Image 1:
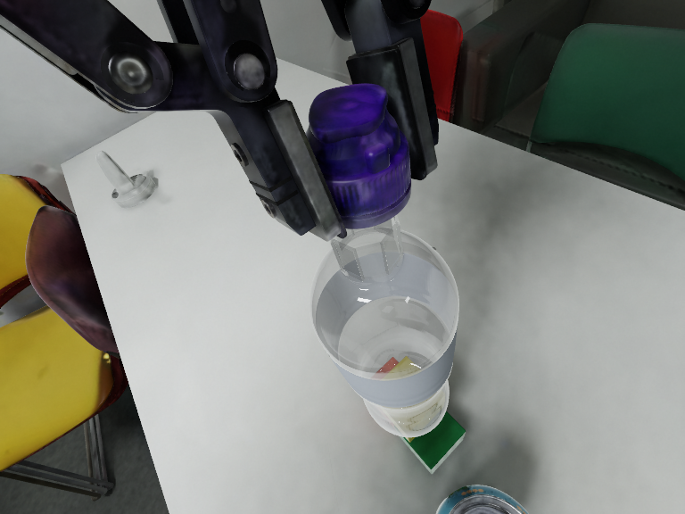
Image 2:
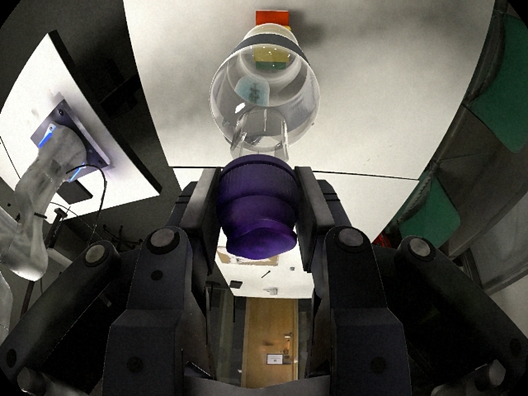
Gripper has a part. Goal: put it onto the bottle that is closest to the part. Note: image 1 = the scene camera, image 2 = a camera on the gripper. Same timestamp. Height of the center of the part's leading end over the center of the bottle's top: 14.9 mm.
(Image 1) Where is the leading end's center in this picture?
(359, 193)
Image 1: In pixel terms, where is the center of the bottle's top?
(362, 221)
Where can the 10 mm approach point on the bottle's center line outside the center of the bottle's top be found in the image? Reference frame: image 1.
(356, 201)
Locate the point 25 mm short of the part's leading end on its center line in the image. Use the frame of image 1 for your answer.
(346, 118)
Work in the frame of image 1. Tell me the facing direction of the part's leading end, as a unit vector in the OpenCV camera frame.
[0.17, 0.64, 0.75]
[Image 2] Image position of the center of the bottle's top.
(259, 155)
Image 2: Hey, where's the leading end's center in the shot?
(257, 184)
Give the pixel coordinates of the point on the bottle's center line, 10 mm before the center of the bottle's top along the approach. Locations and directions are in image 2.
(258, 171)
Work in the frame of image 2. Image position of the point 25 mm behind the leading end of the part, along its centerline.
(258, 238)
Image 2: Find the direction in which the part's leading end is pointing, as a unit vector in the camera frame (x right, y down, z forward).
[-0.03, -0.78, 0.63]
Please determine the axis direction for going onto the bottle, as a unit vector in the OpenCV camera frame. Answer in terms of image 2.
[0.04, -0.78, 0.62]
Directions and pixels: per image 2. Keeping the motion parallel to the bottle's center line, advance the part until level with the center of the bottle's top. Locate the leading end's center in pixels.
(259, 159)
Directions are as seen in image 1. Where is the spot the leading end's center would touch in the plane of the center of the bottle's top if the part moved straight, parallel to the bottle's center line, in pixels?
(367, 224)
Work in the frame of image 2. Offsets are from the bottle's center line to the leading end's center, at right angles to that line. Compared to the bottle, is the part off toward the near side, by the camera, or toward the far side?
Toward the far side, 2.6 mm.
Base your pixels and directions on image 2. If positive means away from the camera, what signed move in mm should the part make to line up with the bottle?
-2.6 mm
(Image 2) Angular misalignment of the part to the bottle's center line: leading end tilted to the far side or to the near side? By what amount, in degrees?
far side, 0.9 degrees
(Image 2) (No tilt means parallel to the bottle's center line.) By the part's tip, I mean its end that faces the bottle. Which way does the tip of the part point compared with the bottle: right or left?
Left
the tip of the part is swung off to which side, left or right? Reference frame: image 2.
left
